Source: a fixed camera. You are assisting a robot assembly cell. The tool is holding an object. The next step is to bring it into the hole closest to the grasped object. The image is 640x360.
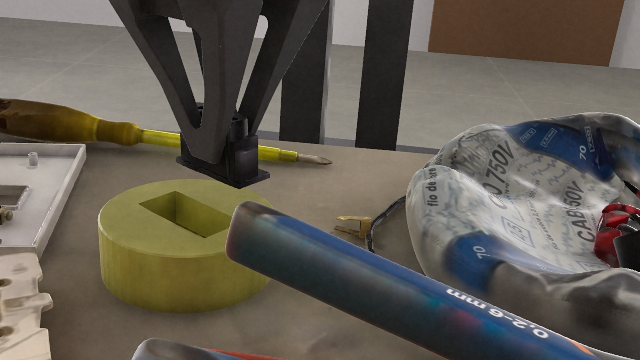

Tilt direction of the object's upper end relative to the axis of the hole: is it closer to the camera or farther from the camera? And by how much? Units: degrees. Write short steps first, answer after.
Leading end at (221, 170)
10 mm back along its center line: (221, 148)
If it were straight, that would be at (221, 148)
The difference has a component of 0.1 px farther from the camera
At about 0.84 px/mm, that's 0.1 / 0.84 = 0.1 mm
Its upper end leans asin(0.1 / 10) = 1° that way, so its leading end points closer to the camera
=> 1° farther

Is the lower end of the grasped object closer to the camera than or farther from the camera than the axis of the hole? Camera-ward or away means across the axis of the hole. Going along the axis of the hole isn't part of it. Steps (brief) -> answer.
Leading end at (221, 170), hole at (188, 212)
Gap along the axis ≈ 16.3 mm
Pushed straight in, it lands at (221, 204)
Its miss has a component of 8.6 px farther from the camera
Scale that way ≈ 1.01 px/mm
Offset = 8.6 / 1.01 = 8.5 mm
=> Farther
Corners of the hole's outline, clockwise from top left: (136, 204), (175, 190), (242, 222), (203, 238)
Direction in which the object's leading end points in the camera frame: [-0.06, 0.92, 0.39]
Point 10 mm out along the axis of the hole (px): (188, 191)
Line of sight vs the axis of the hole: 64°
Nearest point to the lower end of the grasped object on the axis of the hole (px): (188, 177)
